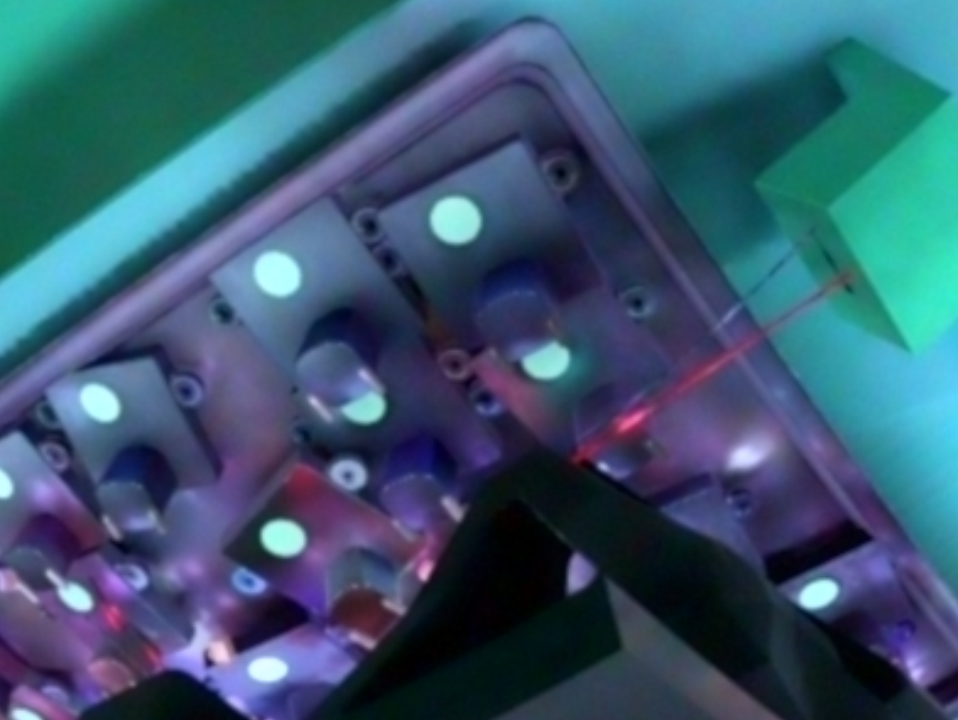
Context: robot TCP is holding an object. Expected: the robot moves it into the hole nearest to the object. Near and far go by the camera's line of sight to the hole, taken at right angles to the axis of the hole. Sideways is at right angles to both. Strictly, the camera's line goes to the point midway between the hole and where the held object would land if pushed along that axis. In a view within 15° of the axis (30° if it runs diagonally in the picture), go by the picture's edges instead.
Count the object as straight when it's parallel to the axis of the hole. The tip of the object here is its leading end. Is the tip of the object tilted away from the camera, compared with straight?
No
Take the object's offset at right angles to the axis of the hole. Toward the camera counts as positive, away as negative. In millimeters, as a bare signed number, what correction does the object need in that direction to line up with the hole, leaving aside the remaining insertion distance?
-8
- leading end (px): [834, 251]
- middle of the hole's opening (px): [832, 264]
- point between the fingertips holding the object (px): [536, 474]
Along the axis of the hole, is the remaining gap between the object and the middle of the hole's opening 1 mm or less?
yes
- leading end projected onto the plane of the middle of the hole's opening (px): [837, 248]
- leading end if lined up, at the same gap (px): [829, 266]
